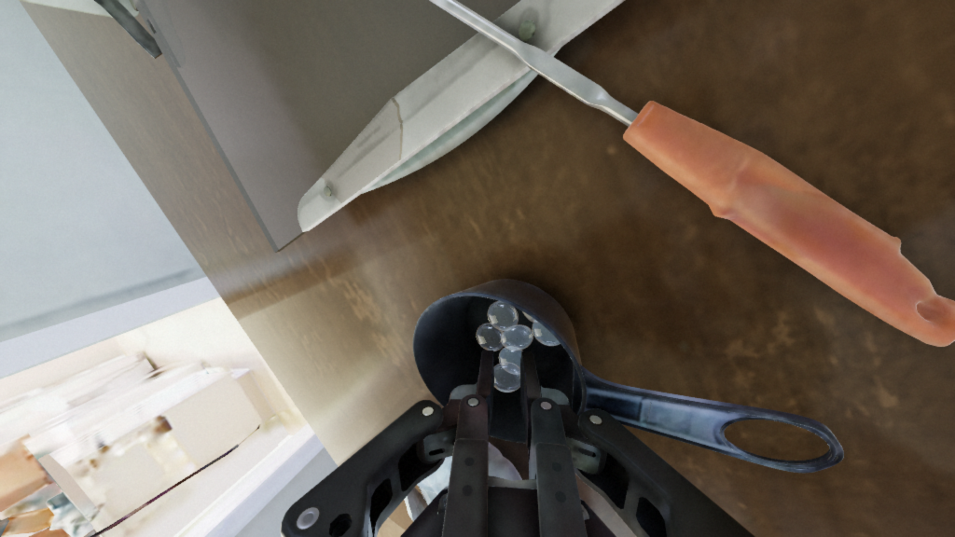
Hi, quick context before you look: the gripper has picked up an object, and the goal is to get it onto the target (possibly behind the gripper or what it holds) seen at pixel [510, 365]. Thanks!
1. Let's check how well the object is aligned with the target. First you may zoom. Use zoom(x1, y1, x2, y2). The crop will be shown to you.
zoom(440, 320, 540, 420)
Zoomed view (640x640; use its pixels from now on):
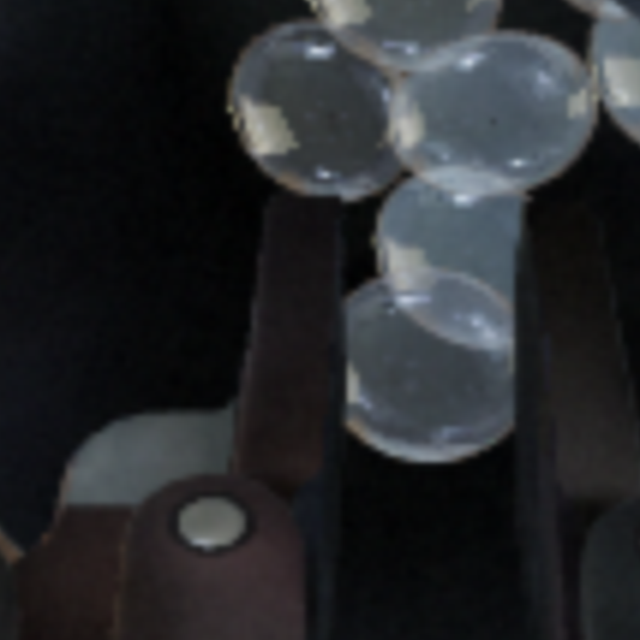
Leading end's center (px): [427, 339]
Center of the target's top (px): [451, 293]
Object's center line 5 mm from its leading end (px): [428, 376]
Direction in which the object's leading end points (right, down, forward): [0.08, -0.33, 0.94]
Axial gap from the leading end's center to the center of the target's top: 7 mm
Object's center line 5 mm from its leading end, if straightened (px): [408, 375]
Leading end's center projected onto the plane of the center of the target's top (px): [451, 293]
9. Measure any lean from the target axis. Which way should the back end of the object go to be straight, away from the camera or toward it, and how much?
Away from the camera, 11 degrees.
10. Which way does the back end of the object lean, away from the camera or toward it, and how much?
Toward the camera, 11 degrees.
